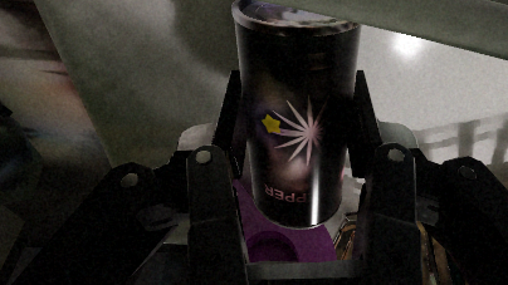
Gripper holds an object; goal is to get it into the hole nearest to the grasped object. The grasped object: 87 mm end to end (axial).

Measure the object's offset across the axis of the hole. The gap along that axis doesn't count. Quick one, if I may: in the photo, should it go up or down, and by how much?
Down, 14 mm
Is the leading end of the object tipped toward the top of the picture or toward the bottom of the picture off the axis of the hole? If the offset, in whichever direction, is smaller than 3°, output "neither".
Down
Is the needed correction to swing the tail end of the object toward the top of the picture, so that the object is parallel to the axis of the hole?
No
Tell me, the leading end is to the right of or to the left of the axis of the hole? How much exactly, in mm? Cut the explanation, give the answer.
20 mm right
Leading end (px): x=296, y=189
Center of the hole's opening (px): x=268, y=263
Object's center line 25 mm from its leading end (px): x=297, y=150
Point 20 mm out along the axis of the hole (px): x=266, y=257
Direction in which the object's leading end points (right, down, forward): [0.00, 0.83, 0.56]
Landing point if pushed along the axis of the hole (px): x=297, y=242
